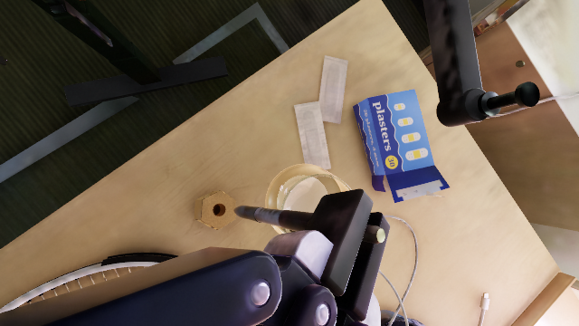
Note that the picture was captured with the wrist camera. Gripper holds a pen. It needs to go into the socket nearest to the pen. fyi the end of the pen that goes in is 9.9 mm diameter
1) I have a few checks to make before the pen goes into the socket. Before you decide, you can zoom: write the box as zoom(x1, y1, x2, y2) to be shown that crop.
zoom(180, 160, 280, 260)
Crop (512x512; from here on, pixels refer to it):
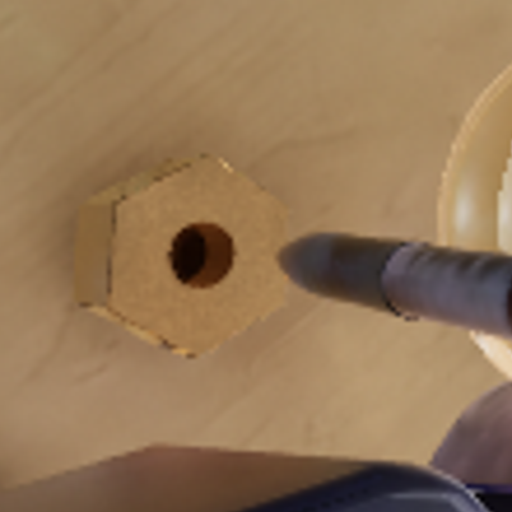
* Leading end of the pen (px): (279, 256)
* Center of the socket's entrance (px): (202, 254)
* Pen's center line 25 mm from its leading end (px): (338, 266)
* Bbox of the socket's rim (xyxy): [169, 222, 234, 287]
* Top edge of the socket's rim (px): (204, 221)
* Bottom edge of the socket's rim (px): (200, 288)
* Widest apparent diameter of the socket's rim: 68 px
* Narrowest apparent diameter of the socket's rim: 64 px
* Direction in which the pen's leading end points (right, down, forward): [-0.54, 0.11, 0.83]

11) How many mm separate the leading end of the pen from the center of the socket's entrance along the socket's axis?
Hard to tell from nearly end-on: roughly 50 to 78 mm. A look from the side would settle it.
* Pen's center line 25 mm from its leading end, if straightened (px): (332, 259)
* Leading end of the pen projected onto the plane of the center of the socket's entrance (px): (184, 250)

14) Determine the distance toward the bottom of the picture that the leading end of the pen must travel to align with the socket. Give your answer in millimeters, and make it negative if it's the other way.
1

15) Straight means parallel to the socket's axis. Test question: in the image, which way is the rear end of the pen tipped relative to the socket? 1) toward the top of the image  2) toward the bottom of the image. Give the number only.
2

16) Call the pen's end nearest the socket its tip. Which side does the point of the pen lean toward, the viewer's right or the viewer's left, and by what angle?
The viewer's left, 2°

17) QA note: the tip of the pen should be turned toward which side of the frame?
Right
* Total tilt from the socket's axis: 3 degrees
